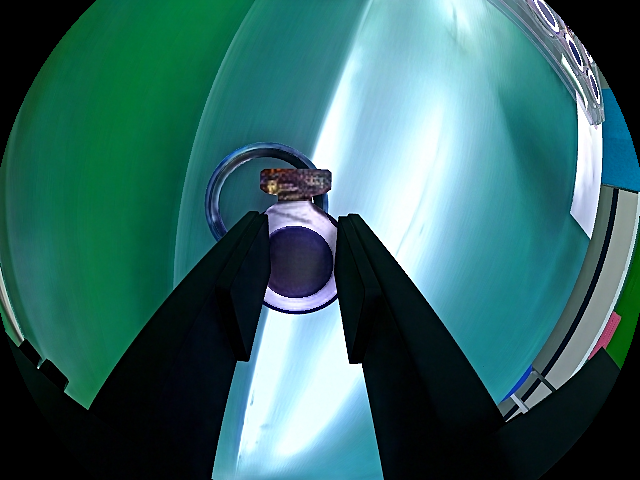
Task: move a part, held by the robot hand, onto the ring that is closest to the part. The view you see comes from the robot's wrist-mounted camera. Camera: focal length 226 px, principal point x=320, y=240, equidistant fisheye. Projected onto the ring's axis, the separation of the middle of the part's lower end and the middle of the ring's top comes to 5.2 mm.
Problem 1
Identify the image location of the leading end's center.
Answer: x=295, y=243
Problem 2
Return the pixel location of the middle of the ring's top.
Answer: x=263, y=207
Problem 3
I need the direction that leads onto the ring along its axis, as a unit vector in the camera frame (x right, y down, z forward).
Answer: [-0.12, -0.27, 0.95]
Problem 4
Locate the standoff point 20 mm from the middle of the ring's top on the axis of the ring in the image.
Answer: x=255, y=216
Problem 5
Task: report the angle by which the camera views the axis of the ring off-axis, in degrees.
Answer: 10.2°
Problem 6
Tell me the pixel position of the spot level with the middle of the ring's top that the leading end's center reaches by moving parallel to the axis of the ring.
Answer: x=294, y=240
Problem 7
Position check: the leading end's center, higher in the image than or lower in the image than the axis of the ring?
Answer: Lower
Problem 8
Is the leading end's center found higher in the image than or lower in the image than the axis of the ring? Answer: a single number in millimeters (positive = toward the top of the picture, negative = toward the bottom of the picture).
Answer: -13.3
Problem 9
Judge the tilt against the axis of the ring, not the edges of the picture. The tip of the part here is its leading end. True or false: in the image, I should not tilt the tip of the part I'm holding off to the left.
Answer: False
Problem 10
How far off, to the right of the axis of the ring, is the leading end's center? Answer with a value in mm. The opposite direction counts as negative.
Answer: +11.4
